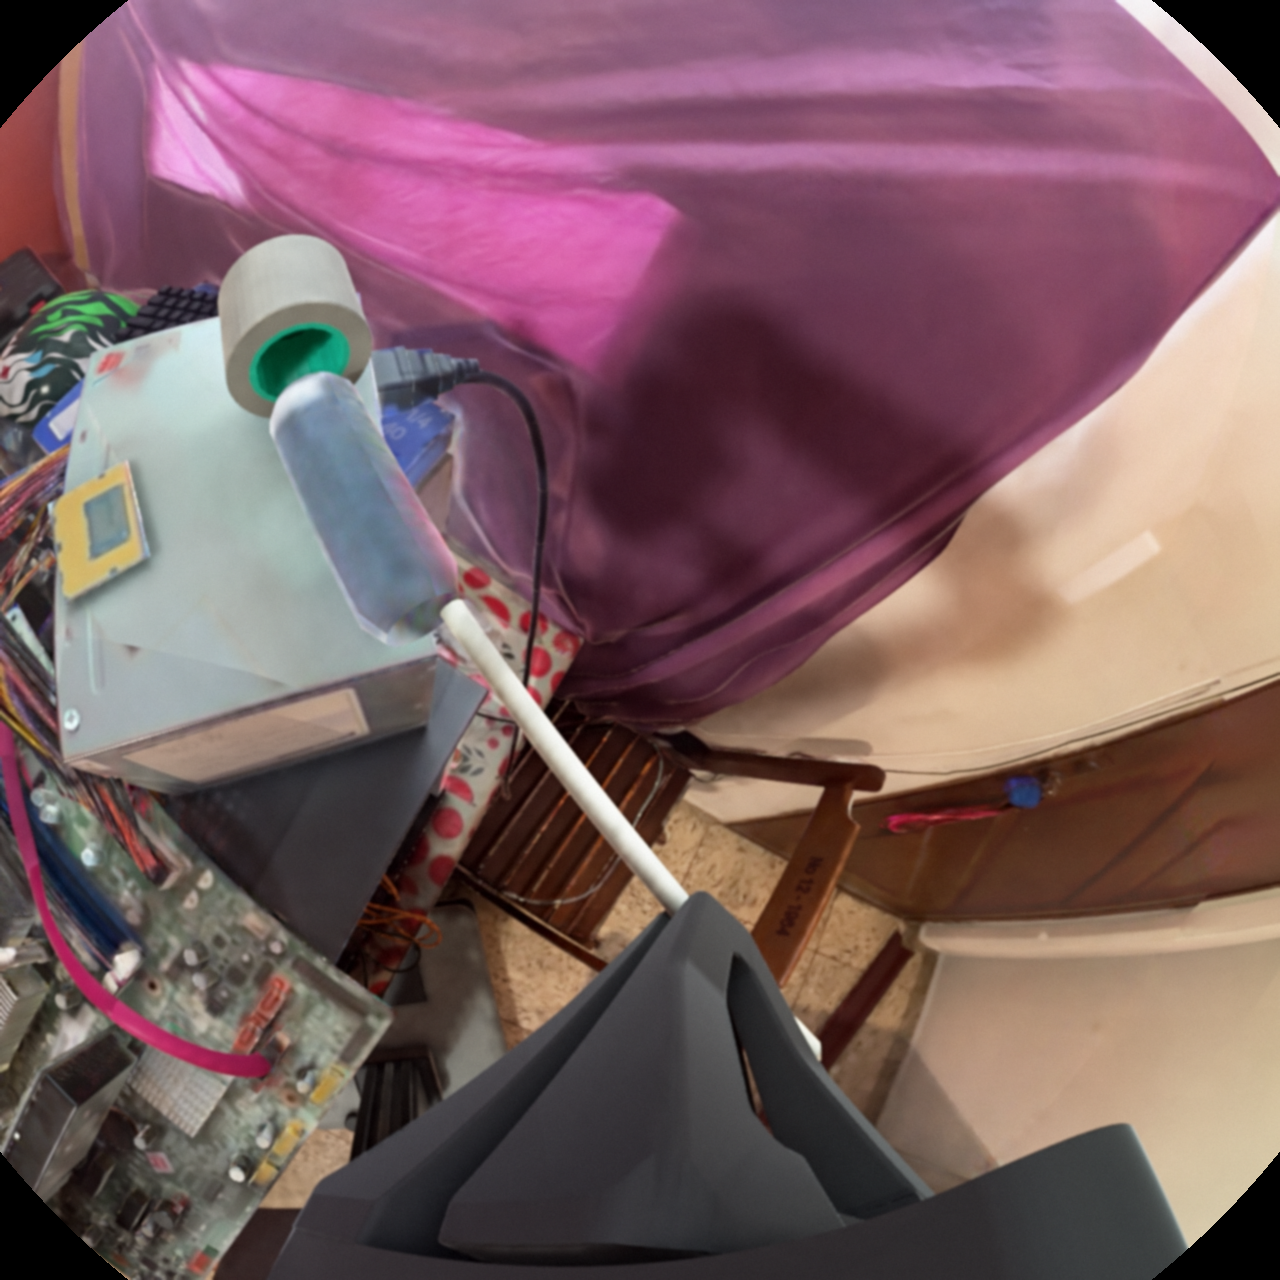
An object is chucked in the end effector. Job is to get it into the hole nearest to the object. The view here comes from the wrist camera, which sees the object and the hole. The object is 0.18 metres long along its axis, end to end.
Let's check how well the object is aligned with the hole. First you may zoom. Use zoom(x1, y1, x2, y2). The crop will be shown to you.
zoom(120, 280, 550, 710)
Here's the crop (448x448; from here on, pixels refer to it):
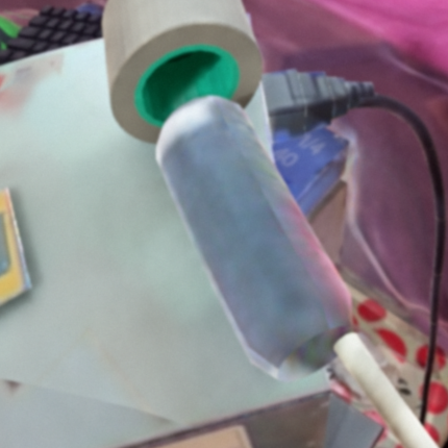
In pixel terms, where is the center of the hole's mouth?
(187, 88)
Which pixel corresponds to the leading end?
(196, 125)
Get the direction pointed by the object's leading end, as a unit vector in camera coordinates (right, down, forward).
[-0.59, -0.80, 0.11]
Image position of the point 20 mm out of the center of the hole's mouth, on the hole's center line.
(202, 145)
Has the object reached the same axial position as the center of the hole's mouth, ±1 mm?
No
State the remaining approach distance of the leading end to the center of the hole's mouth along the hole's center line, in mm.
13.9 mm
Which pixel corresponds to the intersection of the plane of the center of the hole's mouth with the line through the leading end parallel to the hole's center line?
(186, 87)
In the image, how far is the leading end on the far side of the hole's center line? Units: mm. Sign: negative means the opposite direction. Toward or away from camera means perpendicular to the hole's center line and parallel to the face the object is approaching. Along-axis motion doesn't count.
-0.4
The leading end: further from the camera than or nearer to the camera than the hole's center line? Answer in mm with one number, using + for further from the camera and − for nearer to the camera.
-0.4
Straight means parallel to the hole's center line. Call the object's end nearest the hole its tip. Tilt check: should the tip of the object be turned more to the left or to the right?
right
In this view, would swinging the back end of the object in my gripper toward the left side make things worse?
No
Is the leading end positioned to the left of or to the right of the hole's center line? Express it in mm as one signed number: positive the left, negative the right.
0.2
